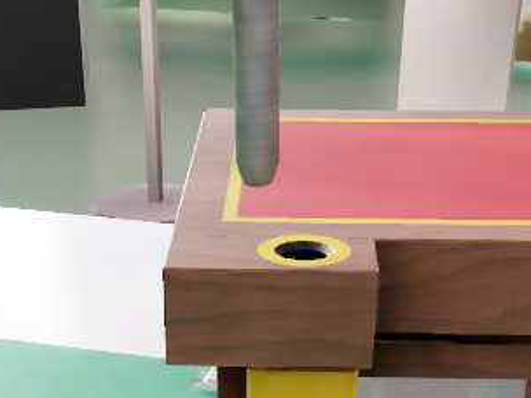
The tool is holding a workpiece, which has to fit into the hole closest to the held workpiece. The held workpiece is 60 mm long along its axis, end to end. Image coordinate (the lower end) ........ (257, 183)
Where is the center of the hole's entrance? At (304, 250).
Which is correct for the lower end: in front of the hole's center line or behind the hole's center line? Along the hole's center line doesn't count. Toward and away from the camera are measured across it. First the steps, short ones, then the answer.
Lower end at (257, 183), hole at (304, 250)
Gap along the axis ≈ 8.1 mm
Pushed straight in, it lands at (257, 243)
Its miss has a component of 5.6 px away from the viewer
Scale that way ≈ 2.4 px/mm
Offset = 5.6 / 2.4 = 2.3 mm
=> behind

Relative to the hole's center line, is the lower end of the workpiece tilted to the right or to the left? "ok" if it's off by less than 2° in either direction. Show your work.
Lower end at (257, 183)
20 mm back along its center line: (256, 19)
If it were straight, that would be at (259, 19)
The difference has a component of 3.3 px to the left
At about 7.94 px/mm, that's 3.3 / 7.94 = 0.4 mm
Its top leans asin(0.4 / 20) = 1° that way, so its lower end points to the right
=> ok

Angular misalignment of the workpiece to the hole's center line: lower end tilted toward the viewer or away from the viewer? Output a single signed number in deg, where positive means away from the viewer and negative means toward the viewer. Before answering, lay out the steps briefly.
If it were straight, the workpiece would be seen about 74° from end-on
It's seen about 73° from end-on
Its top leans 74 - 73 = 1° toward the viewer, so its lower end points away from the viewer
=> 1

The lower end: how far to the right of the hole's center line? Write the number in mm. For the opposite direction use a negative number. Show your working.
Lower end at (257, 183), hole at (304, 250)
Gap along the axis ≈ 8.1 mm
Pushed straight in, it lands at (257, 243)
Its miss has a component of 46.9 px to the left
Scale that way ≈ 7.18 px/mm
Offset = 46.9 / 7.18 = 6.5 mm
=> -6.5

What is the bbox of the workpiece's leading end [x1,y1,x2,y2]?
[239, 178, 276, 189]

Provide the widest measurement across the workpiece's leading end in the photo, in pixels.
37 px

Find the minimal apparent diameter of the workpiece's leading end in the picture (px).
11 px

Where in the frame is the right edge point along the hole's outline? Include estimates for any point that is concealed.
(330, 250)

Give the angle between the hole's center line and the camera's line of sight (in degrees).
72°

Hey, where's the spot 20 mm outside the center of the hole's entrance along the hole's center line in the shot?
(309, 93)

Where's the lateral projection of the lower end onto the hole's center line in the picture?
(306, 189)
